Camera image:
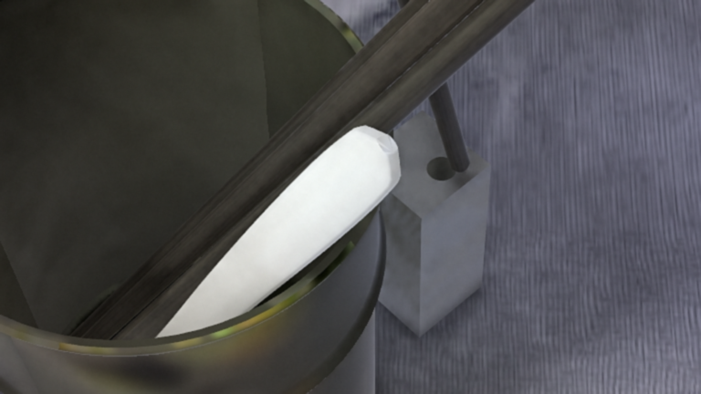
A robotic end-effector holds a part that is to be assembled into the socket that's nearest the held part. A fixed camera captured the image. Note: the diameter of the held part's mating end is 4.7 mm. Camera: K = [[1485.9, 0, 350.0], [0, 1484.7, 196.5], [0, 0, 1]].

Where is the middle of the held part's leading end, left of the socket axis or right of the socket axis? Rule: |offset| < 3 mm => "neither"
right
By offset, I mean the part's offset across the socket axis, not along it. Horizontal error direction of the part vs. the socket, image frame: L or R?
R
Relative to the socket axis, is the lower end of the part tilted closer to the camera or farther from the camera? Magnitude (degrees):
farther, 1°
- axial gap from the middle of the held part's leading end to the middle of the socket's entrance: 1 mm
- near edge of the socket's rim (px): (440, 180)
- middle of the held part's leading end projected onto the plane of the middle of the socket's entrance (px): (460, 169)
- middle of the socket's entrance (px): (441, 168)
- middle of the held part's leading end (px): (461, 166)
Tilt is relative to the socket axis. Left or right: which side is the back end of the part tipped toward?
Left
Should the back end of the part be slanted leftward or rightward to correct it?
It should be slanted rightward.
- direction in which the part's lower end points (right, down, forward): [0.23, 0.56, 0.79]
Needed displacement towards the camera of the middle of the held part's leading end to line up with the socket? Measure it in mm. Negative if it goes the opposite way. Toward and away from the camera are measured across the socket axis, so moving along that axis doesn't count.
0
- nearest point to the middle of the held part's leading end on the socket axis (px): (441, 165)
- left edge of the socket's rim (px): (426, 168)
